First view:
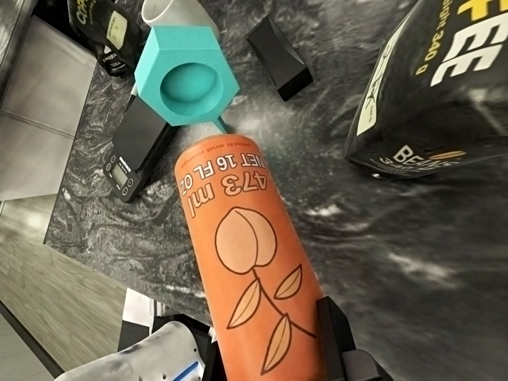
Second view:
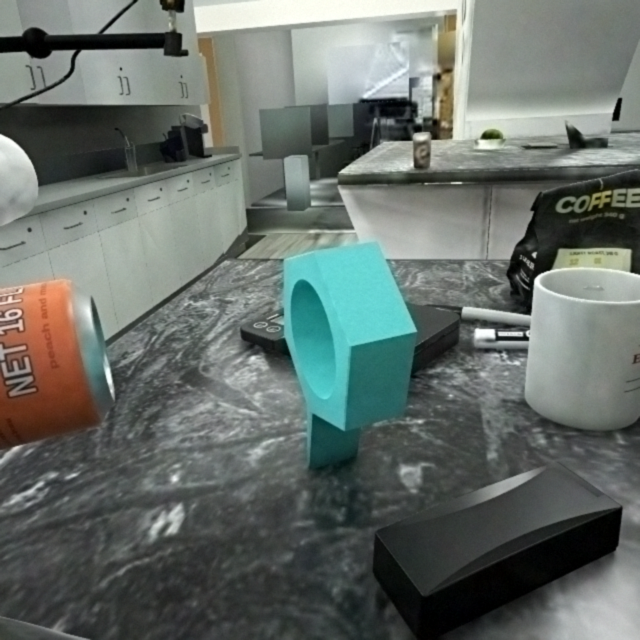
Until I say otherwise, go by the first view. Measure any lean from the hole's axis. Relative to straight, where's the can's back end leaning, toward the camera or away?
It's leaning away from the camera.

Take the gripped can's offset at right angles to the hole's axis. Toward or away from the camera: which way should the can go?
Away from the camera

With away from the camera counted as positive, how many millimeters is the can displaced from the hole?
-26.9 mm
